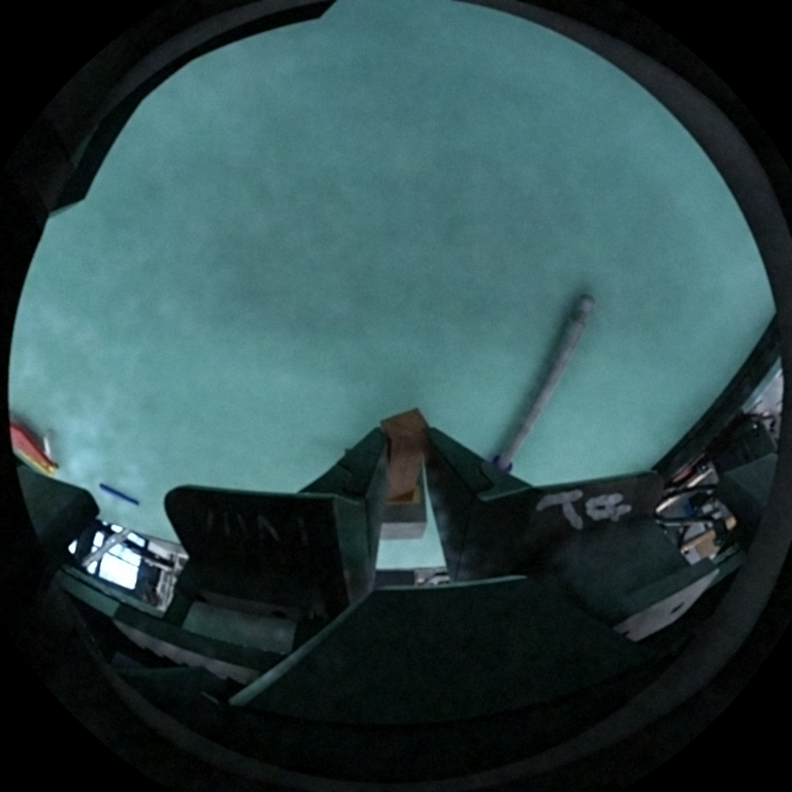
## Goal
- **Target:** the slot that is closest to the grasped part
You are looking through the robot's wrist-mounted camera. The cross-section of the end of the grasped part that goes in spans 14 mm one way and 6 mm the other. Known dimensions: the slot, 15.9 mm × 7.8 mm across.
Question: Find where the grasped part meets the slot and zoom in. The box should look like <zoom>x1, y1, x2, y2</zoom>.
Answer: <zoom>340, 410, 450, 520</zoom>
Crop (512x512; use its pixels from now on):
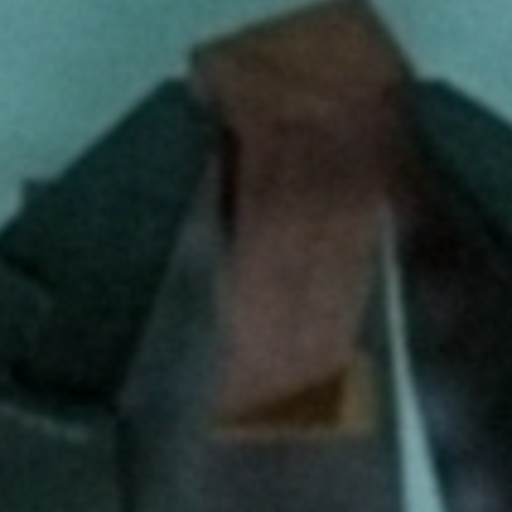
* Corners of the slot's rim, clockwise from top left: [200, 360], [353, 359], [357, 427], [200, 429]
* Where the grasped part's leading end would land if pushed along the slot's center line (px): [278, 397]
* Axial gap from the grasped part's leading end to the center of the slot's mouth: 4.3 mm
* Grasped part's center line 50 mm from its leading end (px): [300, 90]

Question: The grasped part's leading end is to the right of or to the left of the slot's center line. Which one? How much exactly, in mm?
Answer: 0.0 mm
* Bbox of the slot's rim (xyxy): [200, 359, 357, 429]
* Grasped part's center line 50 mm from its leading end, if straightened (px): [301, 91]

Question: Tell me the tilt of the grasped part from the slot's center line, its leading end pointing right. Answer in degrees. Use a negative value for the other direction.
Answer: 0.1
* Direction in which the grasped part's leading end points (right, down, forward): [-0.02, 0.67, 0.74]

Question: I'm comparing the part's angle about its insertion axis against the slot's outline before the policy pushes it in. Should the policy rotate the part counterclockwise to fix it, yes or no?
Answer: No.

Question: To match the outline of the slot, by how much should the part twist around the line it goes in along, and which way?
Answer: Clockwise, 24.0°.

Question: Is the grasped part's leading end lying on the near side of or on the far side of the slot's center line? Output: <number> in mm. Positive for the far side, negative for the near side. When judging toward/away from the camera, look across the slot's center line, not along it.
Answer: -0.4
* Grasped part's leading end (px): [279, 380]
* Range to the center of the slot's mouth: 15.3 cm

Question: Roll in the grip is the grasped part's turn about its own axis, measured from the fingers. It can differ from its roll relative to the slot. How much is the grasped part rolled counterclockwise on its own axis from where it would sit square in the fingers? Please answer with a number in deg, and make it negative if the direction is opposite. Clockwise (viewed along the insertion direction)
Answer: 24.1
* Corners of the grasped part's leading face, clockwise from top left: [208, 391], [333, 339], [349, 368], [223, 422]
